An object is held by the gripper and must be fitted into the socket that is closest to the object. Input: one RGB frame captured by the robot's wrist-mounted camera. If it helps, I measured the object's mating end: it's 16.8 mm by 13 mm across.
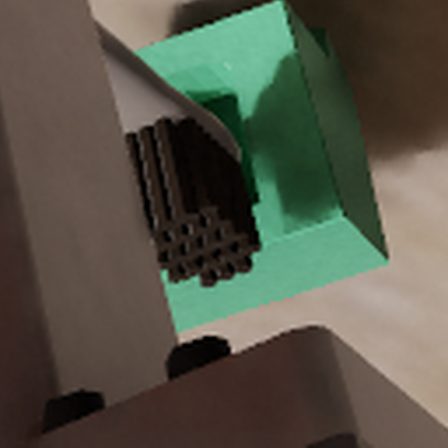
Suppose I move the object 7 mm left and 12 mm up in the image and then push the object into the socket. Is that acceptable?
No. Tilt the object's back end 7° right and 8° down in the image, pivoting on its leading end. Then make that move, and guide it straight in.
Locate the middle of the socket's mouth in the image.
[185, 147]
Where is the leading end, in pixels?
[221, 223]
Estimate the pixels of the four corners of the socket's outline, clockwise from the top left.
[110, 95], [227, 54], [265, 202], [142, 243]
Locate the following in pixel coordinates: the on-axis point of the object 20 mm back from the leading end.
[152, 163]
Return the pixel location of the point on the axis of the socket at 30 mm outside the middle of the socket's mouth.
[108, 79]
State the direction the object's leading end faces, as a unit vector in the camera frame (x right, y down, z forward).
[0.42, 0.54, 0.73]
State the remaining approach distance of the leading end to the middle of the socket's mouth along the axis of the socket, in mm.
7 mm
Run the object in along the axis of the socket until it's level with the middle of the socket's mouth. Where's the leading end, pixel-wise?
[236, 235]
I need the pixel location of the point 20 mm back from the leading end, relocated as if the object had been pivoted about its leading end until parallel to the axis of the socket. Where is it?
[171, 184]
